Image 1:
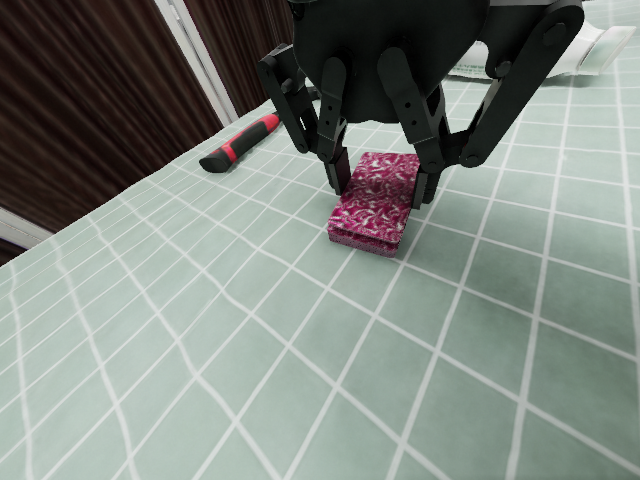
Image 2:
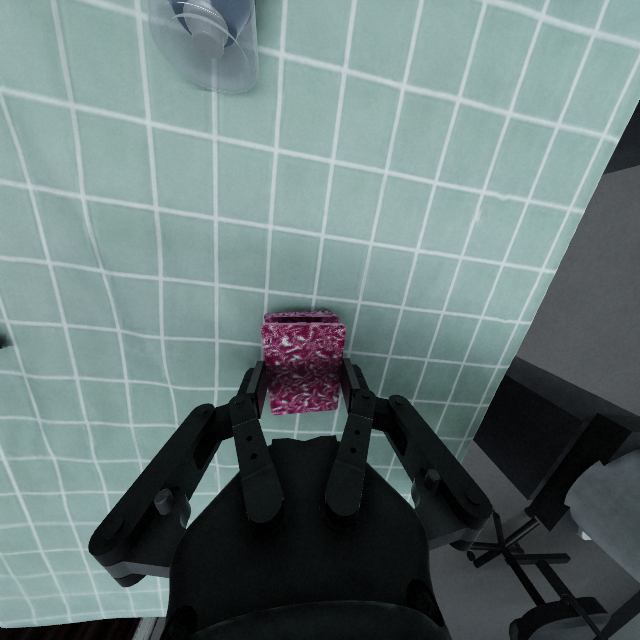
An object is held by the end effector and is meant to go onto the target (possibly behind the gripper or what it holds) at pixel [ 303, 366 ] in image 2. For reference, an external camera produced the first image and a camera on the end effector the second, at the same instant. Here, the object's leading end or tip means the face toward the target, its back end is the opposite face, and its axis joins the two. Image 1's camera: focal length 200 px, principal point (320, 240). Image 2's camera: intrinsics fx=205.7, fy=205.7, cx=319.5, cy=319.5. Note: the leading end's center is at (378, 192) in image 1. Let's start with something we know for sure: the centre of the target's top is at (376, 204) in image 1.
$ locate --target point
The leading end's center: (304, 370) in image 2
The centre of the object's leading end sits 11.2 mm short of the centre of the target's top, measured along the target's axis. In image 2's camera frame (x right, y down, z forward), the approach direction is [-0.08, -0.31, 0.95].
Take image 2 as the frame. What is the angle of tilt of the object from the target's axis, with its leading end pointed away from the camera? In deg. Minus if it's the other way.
-10
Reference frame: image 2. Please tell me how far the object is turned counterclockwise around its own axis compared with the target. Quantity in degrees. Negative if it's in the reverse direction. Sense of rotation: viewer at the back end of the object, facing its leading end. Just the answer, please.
0
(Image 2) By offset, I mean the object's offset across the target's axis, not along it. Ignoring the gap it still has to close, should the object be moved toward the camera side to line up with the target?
No
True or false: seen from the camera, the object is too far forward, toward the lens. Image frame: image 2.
True
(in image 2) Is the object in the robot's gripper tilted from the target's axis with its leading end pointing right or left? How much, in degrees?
0°
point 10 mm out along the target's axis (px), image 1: (376, 195)
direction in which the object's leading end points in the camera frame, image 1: [0.28, 0.47, 0.84]
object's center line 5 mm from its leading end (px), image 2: (304, 375)
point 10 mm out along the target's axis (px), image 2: (303, 372)
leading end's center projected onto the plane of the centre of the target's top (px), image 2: (303, 363)
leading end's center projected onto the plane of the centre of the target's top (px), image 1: (377, 202)
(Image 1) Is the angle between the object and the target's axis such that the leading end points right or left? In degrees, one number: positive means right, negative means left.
+3
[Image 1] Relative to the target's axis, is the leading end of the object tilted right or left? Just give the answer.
right
